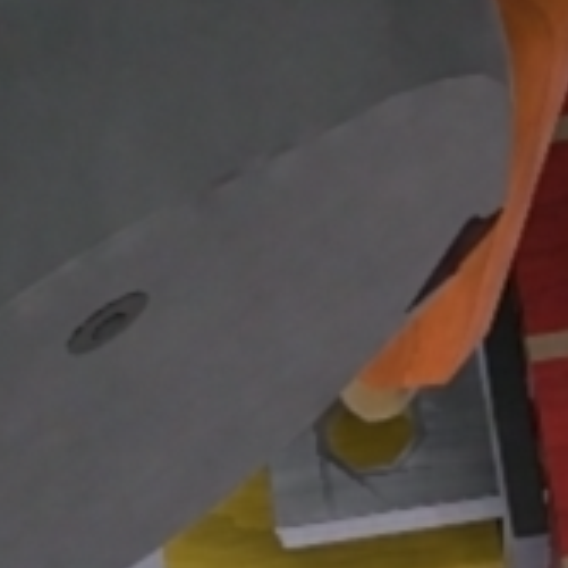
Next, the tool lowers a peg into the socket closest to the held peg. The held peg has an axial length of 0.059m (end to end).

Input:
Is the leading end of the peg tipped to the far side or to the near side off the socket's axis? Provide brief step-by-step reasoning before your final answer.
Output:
Leading end at (371, 403)
10 mm back along its center line: (385, 344)
If it were straight, that would be at (363, 364)
The difference has a component of 16.1 px to the far side
At about 12.67 px/mm, that's 16.1 / 12.67 = 1.3 mm
Its upper end leans asin(1.3 / 10) = 7° that way, so its leading end points to the near side
Final answer: Near side
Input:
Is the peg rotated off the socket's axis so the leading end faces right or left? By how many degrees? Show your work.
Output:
Leading end at (371, 403)
10 mm back along its center line: (385, 344)
If it were straight, that would be at (363, 364)
The difference has a component of 25.8 px right
At about 13.27 px/mm, that's 25.8 / 13.27 = 1.9 mm
Its upper end leans asin(1.9 / 10) = 11° that way, so its leading end points left
Final answer: Left, 11°
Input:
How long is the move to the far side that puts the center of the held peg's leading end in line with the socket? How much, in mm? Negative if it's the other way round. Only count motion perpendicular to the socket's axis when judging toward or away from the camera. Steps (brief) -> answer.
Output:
Leading end at (371, 403), socket at (368, 424)
Gap along the axis ≈ 11.2 mm
Pushed straight in, it lands at (379, 440)
Its miss has a component of 18.7 px to the near side
Scale that way ≈ 11.39 px/mm
Offset = 18.7 / 11.39 = 1.6 mm
Final answer: +1.6
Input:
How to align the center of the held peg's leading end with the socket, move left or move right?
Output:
Left
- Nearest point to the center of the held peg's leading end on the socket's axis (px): (359, 385)
